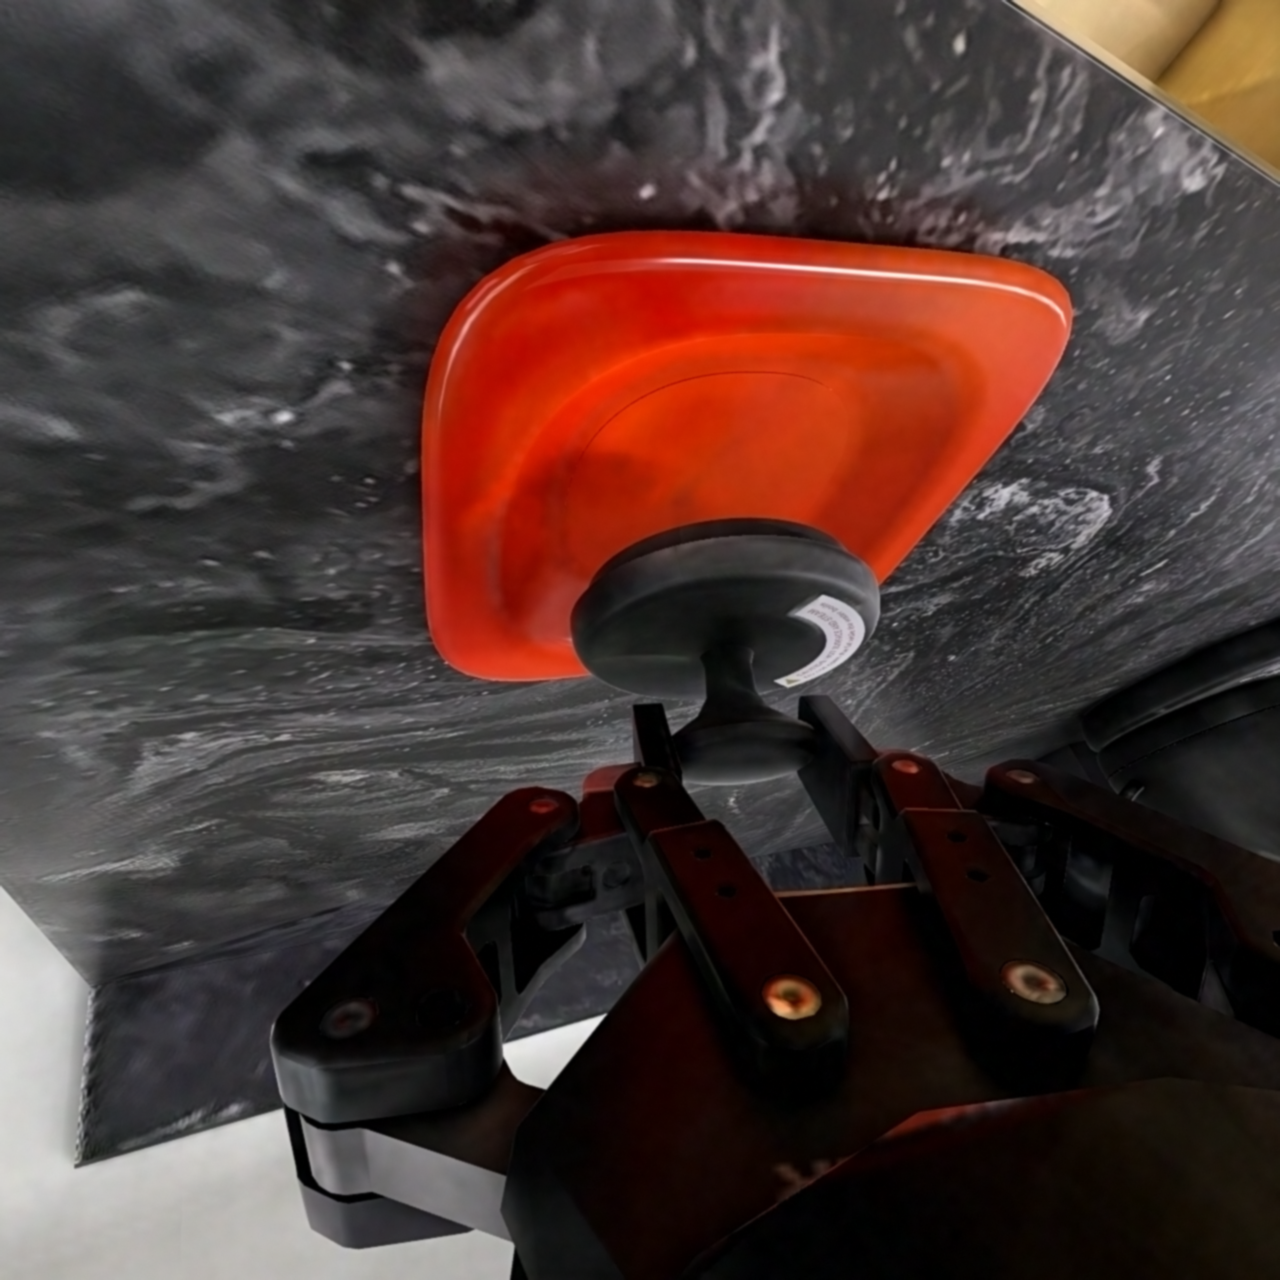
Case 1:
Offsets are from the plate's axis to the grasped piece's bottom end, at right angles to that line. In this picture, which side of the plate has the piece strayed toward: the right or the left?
It has strayed toward the left.
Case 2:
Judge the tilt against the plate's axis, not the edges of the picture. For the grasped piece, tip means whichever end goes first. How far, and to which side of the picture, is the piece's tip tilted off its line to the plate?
12° to the right
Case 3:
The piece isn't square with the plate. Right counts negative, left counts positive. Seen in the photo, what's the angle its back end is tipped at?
12°
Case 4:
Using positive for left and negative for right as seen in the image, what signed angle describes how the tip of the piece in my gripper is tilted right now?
-12°
